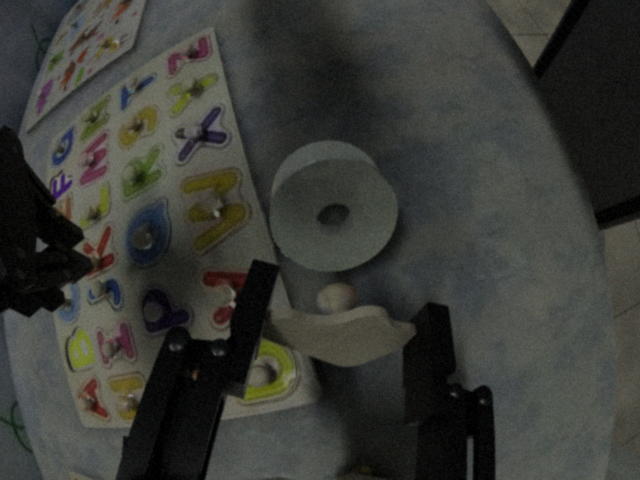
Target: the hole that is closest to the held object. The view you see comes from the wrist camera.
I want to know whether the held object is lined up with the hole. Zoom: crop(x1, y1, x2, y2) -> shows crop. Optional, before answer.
crop(210, 150, 420, 360)
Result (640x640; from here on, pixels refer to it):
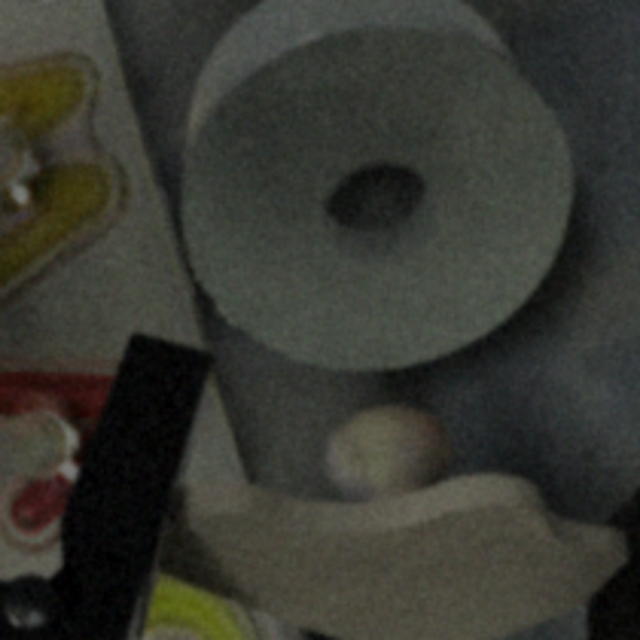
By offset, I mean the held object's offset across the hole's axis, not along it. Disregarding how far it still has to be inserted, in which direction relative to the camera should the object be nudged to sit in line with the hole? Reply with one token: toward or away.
toward
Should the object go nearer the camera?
Yes
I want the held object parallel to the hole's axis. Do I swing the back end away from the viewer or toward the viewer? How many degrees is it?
Toward, 13°
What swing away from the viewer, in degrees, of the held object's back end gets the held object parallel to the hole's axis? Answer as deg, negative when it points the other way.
-13
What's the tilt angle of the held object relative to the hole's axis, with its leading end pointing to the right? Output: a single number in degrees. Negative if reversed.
3
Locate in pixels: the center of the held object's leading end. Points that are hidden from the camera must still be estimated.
x=384, y=426
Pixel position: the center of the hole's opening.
x=380, y=215
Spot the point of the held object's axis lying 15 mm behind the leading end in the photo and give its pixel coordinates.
x=403, y=560
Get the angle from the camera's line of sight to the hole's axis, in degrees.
30°
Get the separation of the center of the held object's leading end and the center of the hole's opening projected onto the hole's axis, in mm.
34 mm
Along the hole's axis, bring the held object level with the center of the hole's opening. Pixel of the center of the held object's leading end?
x=350, y=248
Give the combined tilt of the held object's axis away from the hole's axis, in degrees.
13°
